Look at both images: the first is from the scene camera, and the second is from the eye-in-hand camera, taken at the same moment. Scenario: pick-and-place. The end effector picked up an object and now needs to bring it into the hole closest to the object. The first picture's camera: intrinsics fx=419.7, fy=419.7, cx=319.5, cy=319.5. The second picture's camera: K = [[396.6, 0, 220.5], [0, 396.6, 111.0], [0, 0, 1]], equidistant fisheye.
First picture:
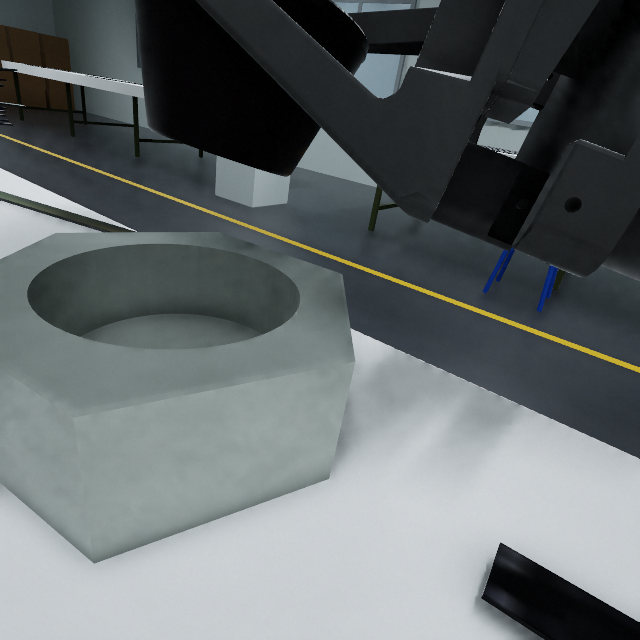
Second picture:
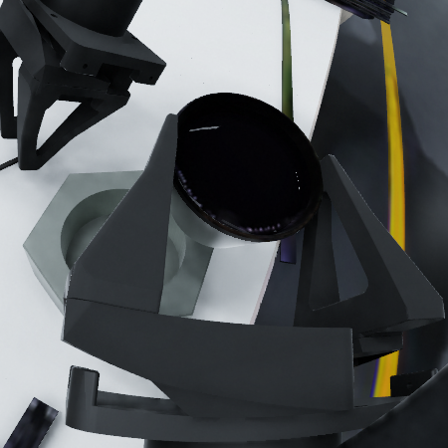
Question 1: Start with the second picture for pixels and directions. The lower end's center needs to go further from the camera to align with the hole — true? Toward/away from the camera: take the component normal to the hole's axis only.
No

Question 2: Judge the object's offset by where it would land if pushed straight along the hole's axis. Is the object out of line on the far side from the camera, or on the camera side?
On the far side from the camera, 12.7 mm.

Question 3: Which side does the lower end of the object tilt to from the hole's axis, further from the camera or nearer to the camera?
Further

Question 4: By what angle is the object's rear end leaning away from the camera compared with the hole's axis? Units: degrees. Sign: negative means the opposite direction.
-7

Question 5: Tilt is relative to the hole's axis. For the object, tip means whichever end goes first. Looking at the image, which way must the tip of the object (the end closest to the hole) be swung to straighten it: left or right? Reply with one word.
right
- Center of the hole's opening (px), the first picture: [177, 283]
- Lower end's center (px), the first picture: [222, 153]
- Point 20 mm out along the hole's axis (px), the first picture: [177, 203]
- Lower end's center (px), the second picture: [214, 204]
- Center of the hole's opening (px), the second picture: [123, 239]
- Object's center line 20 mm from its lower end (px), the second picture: [230, 183]
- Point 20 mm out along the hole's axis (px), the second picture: [124, 217]
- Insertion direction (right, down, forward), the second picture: [-0.21, 0.74, 0.64]
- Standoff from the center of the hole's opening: 27.2 mm
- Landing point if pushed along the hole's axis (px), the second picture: [203, 234]
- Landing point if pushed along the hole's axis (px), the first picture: [218, 239]

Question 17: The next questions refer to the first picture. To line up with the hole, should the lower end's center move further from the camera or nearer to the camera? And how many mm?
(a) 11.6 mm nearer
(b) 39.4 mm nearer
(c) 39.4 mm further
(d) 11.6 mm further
b

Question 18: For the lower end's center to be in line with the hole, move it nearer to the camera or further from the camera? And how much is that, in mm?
Nearer, 39.4 mm

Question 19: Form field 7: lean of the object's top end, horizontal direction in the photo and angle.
Right, 11°

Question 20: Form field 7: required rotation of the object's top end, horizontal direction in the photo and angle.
Left, 11°
